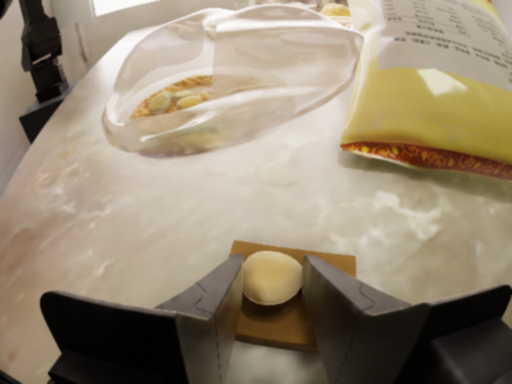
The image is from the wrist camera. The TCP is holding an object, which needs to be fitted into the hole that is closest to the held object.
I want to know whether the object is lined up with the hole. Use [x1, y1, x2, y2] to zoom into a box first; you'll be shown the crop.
[200, 230, 320, 350]
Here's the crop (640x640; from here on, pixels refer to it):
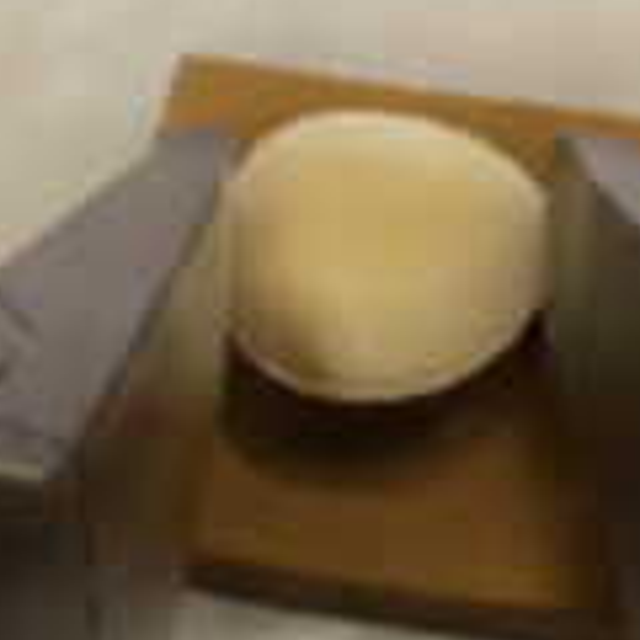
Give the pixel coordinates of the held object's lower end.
[378, 279]
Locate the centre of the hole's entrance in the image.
[369, 325]
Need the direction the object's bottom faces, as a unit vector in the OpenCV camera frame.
[-0.03, 0.83, 0.56]
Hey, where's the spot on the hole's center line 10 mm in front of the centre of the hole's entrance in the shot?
[372, 272]
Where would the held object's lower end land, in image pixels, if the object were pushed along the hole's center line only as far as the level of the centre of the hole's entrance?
[377, 299]
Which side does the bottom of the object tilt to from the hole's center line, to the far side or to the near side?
near side
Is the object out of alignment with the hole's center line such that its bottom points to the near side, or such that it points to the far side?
near side
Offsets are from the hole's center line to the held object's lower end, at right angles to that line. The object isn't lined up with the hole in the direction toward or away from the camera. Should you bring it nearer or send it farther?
Nearer
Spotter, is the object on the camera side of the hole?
No
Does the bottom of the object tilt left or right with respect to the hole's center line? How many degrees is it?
left, 2°
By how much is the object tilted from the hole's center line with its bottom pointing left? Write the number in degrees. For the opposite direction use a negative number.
2
